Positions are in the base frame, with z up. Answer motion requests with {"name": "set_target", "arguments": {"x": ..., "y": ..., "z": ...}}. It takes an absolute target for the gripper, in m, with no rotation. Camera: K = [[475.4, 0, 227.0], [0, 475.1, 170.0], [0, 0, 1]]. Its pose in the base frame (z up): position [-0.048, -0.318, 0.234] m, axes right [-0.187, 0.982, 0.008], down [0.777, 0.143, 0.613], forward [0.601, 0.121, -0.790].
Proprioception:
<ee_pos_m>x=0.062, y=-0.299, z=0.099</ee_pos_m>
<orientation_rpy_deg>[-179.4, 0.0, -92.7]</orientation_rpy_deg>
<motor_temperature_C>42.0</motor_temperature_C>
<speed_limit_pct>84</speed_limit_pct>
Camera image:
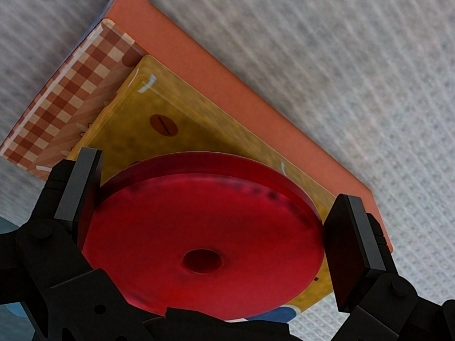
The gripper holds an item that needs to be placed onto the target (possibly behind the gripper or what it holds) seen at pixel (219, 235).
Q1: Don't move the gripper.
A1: {"name": "set_target", "arguments": {"x": 0.062, "y": -0.299, "z": 0.099}}
